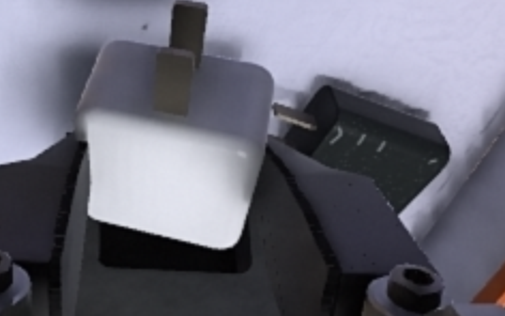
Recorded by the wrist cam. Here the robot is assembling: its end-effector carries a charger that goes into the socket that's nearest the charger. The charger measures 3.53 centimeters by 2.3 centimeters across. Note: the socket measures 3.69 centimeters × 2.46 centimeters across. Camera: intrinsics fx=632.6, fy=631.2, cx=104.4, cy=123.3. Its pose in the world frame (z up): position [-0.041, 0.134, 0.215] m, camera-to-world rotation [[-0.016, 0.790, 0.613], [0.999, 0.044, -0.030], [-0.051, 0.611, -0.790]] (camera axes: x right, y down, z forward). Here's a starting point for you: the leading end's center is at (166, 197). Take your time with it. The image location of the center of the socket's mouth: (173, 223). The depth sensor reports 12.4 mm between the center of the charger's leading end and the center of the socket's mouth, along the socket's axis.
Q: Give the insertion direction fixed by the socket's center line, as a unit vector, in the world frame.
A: [0.95, 0.00, -0.31]

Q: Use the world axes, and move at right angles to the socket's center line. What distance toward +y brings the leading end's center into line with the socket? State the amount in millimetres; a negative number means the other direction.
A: 3

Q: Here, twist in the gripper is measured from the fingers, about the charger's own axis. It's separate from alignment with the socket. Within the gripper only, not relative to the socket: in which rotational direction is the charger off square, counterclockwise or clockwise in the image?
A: Clockwise

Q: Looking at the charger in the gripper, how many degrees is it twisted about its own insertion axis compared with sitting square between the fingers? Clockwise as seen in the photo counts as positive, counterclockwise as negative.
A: 13°

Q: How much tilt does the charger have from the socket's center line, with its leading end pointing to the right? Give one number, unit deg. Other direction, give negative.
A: 2

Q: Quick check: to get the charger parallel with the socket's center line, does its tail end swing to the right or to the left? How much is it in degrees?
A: 2° right

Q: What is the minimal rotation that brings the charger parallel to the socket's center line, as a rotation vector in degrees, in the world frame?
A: [0, 5, -1]

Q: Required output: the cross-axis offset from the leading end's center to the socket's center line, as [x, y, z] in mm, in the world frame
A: [0.2, 2.9, 0.6]

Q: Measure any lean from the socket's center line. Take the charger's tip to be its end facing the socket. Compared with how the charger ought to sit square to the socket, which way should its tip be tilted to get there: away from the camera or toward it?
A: Away from the camera

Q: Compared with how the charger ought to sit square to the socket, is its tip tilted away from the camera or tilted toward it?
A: Toward it

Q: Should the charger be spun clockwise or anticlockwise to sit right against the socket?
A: anticlockwise
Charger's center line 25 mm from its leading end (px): (173, 129)
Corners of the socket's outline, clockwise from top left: (101, 176), (245, 182), (253, 274), (96, 267)
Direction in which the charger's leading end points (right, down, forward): [0.02, 0.63, 0.78]
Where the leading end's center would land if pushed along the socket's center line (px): (162, 220)
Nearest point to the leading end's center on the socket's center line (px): (178, 200)
